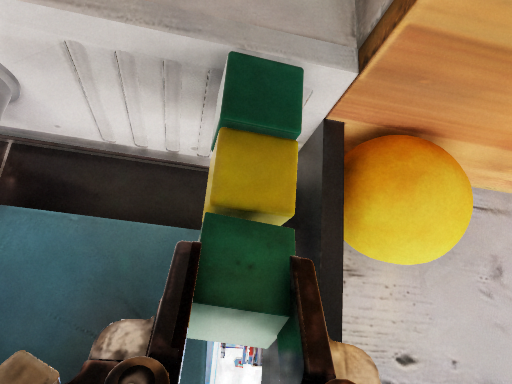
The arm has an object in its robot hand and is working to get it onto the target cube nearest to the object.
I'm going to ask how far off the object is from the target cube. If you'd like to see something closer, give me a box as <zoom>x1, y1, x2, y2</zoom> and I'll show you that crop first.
<zoom>140, 110, 370, 340</zoom>
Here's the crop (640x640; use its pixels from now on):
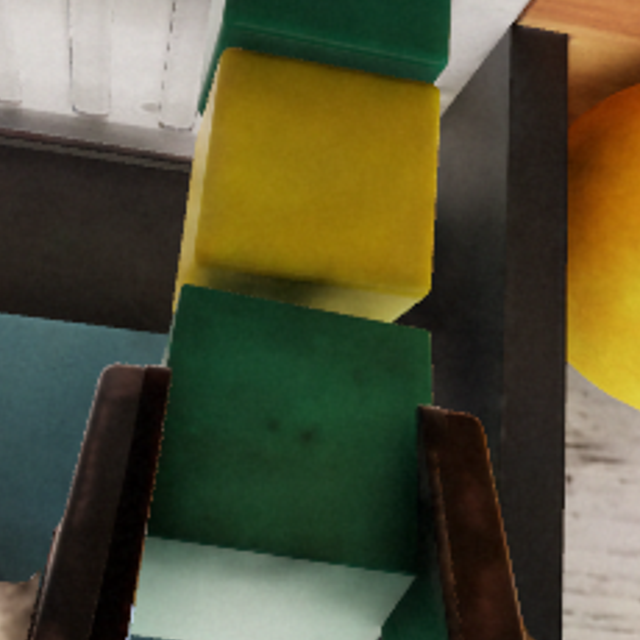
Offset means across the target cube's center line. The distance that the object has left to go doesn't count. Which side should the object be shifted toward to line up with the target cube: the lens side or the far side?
the far side
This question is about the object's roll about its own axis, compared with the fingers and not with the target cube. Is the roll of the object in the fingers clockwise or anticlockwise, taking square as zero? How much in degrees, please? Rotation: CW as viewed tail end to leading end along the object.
Clockwise, 4°
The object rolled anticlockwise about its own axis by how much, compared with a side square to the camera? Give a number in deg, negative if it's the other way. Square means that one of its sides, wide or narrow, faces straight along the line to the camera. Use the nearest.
-10
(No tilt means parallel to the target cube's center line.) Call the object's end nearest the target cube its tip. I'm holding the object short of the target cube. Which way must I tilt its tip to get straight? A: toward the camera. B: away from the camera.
A
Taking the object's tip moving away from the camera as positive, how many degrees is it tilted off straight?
22°
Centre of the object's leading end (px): [281, 370]
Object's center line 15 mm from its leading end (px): [271, 482]
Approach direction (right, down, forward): [0.08, -0.94, 0.32]
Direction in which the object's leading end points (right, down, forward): [0.05, -0.76, 0.65]
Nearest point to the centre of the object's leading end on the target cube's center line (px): [284, 378]
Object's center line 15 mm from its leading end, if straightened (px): [270, 495]
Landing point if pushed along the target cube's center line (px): [288, 301]
